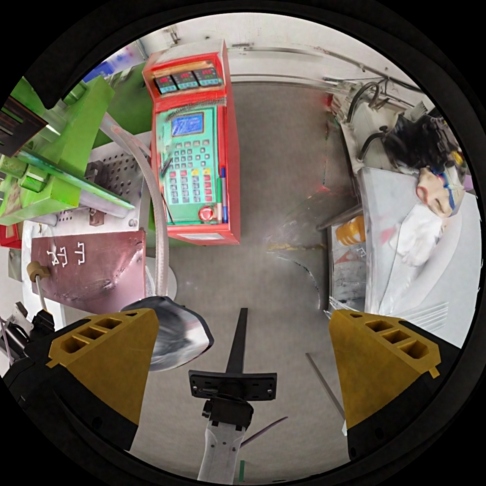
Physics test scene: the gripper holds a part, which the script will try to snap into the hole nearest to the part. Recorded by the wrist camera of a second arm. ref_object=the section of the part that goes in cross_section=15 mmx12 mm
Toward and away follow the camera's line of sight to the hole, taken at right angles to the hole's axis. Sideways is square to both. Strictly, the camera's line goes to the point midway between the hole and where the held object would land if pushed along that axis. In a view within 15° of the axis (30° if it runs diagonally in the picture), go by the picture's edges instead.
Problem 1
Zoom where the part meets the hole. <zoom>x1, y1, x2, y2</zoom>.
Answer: <zoom>0, 220, 100, 320</zoom>
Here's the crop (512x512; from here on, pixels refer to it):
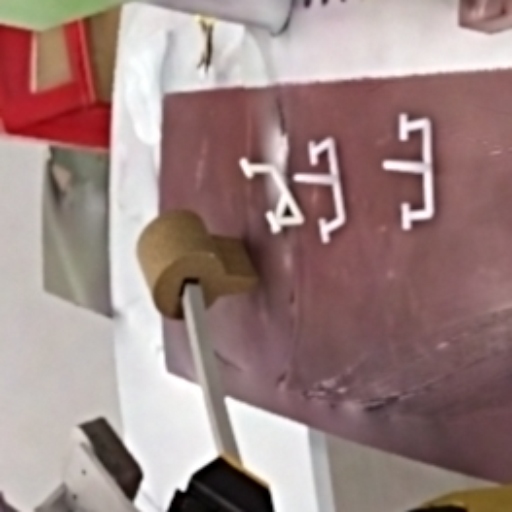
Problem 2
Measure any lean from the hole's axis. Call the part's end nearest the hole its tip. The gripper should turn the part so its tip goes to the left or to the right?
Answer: So the tip goes to the left.
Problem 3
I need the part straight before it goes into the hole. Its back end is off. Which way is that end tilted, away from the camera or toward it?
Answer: Toward the camera.
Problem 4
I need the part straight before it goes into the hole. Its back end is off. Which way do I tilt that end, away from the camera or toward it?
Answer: Away from the camera.
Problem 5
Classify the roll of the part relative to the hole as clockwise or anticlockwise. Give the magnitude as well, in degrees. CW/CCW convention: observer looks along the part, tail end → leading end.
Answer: Can't tell exactly from this view: probably between 14° clockwise and 18° anticlockwise. I'd look again from closer, or from another side.
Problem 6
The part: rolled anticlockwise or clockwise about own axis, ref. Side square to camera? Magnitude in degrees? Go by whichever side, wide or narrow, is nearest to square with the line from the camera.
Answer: Unclear from this view: probably between 26° clockwise and 6° anticlockwise. I'd look again from closer, or from another side.
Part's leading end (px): (191, 292)
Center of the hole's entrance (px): (189, 287)
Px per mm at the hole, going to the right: 1.3
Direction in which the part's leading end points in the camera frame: [-0.76, -0.56, 0.33]
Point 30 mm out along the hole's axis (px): (203, 319)
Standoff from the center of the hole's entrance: 5.3 mm
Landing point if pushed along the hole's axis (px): (189, 286)
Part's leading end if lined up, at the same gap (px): (191, 292)
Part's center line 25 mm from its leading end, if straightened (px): (203, 319)
